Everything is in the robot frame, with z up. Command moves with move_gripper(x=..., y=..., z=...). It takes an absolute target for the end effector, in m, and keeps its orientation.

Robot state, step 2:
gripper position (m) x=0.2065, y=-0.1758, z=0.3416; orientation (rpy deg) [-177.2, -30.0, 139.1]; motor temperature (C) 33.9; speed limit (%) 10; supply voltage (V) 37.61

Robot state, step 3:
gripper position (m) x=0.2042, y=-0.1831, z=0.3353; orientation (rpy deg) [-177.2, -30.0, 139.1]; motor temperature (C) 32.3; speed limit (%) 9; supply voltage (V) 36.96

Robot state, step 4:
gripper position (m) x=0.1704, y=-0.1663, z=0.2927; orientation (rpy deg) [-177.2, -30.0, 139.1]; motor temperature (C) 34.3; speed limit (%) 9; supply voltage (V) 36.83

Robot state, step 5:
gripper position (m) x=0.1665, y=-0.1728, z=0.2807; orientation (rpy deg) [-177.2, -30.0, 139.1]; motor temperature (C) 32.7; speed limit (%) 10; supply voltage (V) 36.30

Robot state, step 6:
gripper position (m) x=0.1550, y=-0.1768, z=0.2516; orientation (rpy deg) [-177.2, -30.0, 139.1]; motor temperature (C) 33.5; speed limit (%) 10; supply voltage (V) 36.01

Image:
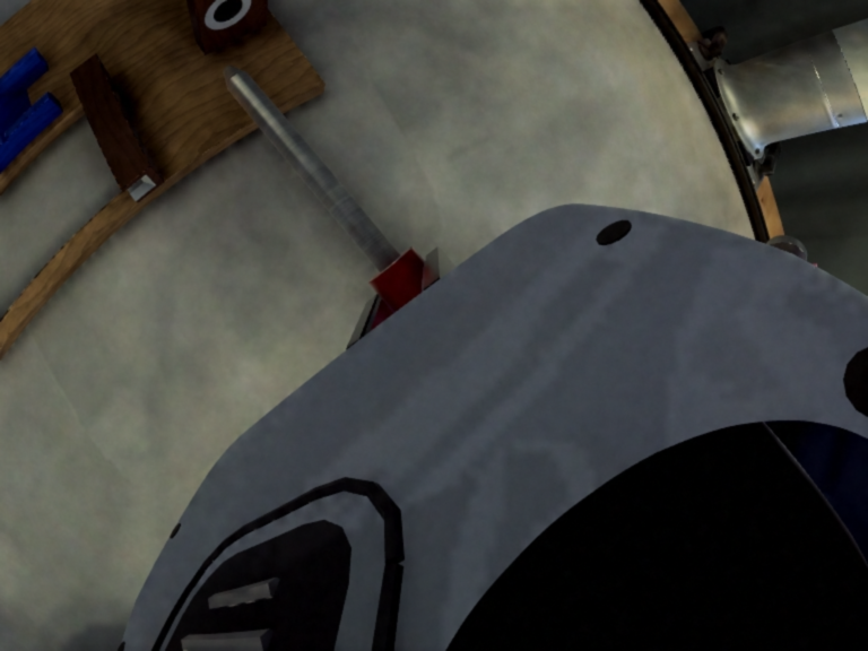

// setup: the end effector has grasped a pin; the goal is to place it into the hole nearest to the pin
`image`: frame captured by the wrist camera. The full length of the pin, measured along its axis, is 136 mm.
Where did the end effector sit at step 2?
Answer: x=0.2065, y=-0.1758, z=0.3416
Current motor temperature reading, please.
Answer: 33.5 C
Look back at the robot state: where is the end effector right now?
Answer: x=0.1550, y=-0.1768, z=0.2516
